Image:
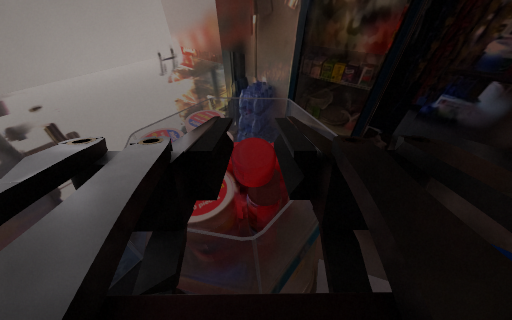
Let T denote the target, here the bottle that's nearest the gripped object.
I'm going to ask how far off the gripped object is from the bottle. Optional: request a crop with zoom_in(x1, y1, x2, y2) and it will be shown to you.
zoom_in(210, 140, 310, 240)
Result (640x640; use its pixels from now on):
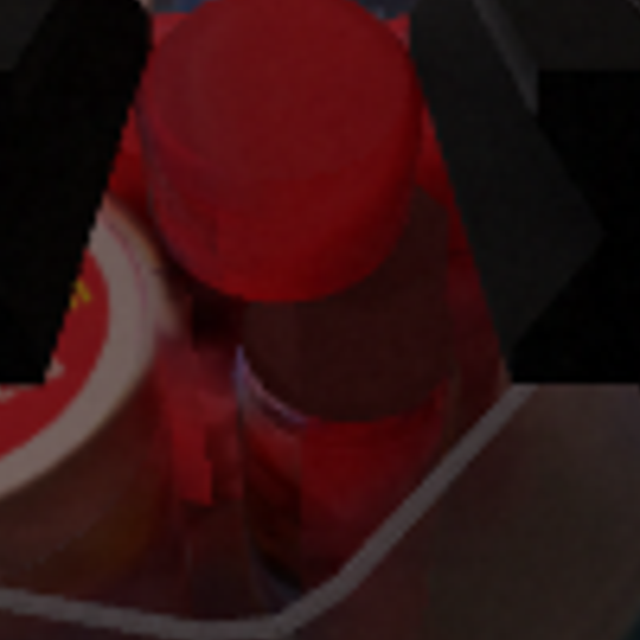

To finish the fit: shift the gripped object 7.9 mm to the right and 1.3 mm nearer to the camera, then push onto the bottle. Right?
Not yet. Tilt the gripped object's top 9 deg further from the camera, pivoting on its bottom. Then make that move, and slide it straight on.
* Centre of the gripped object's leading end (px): [280, 189]
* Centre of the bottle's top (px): [350, 232]
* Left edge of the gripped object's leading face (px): [149, 187]
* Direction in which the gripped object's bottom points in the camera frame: [-0.01, 0.61, 0.79]
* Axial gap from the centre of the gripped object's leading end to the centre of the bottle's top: 5.7 mm
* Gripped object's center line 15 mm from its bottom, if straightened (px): [277, 86]
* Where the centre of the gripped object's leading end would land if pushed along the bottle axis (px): [281, 223]
